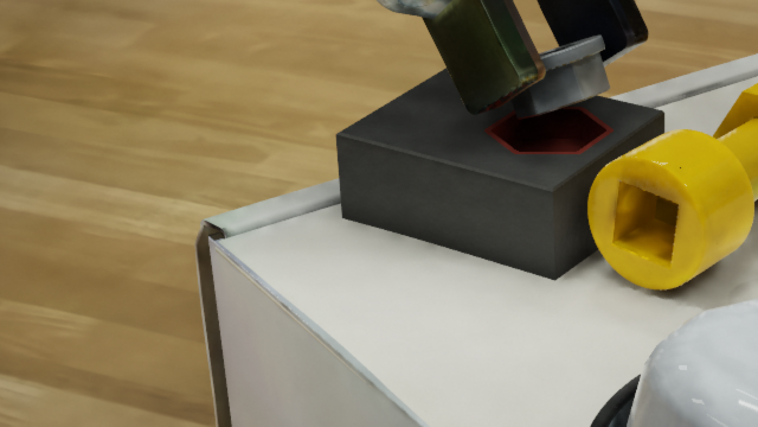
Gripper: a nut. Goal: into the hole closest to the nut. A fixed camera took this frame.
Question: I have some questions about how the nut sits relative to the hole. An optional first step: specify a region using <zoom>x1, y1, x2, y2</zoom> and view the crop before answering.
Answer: <zoom>410, 0, 710, 300</zoom>
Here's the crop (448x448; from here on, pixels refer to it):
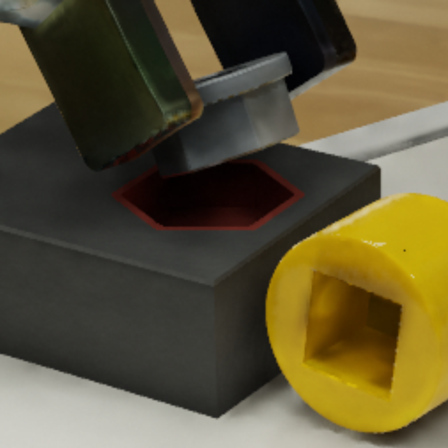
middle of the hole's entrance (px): (207, 194)
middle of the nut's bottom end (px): (230, 156)
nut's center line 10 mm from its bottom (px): (209, 90)
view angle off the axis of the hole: 65°
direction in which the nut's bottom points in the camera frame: [0.32, 0.94, 0.07]
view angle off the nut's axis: 87°
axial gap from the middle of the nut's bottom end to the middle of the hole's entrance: 6 mm
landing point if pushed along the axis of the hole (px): (232, 196)
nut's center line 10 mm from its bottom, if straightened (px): (229, 92)
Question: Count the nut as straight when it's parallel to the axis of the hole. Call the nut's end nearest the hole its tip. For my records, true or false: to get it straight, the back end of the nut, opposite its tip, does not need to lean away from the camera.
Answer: True
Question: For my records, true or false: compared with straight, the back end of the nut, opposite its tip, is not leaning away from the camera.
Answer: False
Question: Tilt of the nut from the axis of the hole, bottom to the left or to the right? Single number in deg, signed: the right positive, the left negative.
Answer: 17
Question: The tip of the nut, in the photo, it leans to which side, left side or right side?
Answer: right
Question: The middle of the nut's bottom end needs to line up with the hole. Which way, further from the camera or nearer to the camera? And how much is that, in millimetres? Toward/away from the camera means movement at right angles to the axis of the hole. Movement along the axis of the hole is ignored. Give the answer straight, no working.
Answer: further, 1 mm
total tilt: 27°
